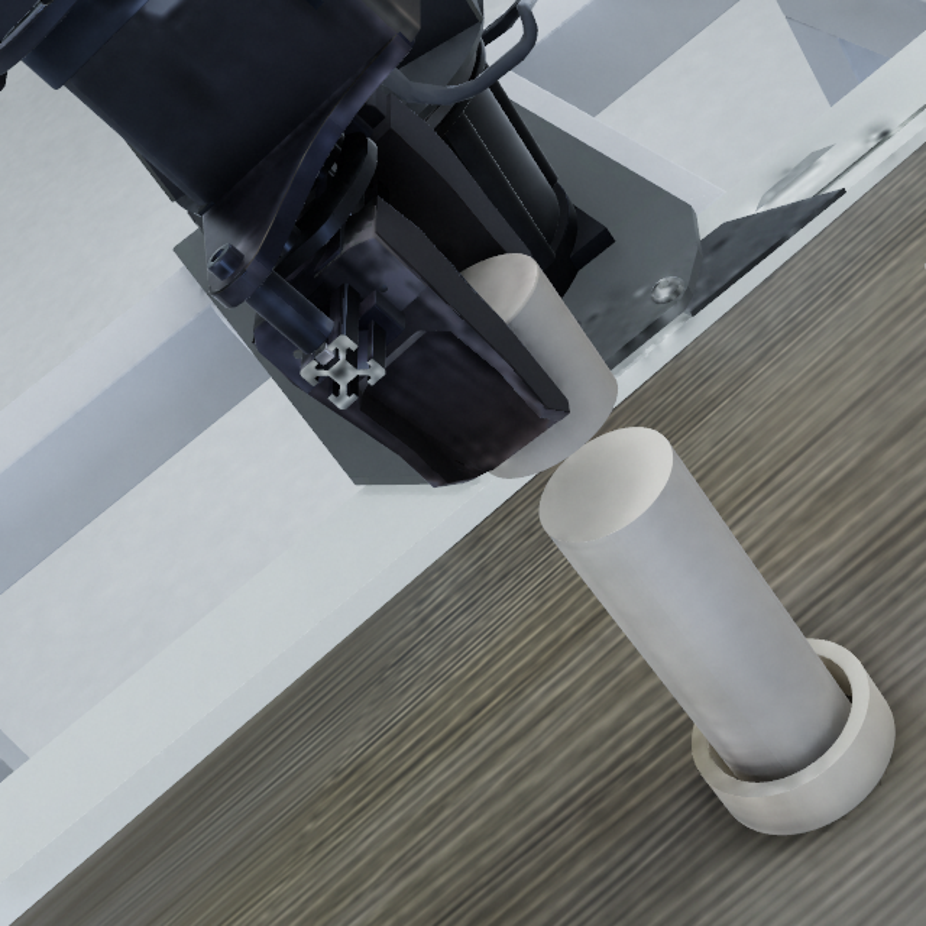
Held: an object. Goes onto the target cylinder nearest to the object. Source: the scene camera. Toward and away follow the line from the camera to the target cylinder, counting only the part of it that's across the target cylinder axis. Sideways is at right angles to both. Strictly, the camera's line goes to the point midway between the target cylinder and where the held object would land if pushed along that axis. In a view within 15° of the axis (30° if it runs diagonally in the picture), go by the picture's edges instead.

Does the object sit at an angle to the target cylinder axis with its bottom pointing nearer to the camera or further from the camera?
Nearer
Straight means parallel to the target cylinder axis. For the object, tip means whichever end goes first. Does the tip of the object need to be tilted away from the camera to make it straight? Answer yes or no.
yes
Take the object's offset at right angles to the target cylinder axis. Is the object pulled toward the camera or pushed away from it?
pushed
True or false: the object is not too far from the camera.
False
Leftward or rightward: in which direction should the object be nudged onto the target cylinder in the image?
Rightward
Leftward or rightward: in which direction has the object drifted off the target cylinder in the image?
Leftward
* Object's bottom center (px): (549, 422)
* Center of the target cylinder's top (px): (604, 483)
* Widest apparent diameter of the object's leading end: 159 px
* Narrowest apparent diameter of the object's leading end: 77 px
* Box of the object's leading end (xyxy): [482, 366, 617, 478]
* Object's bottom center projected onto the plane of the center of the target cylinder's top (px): (596, 486)
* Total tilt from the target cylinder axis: 5 degrees
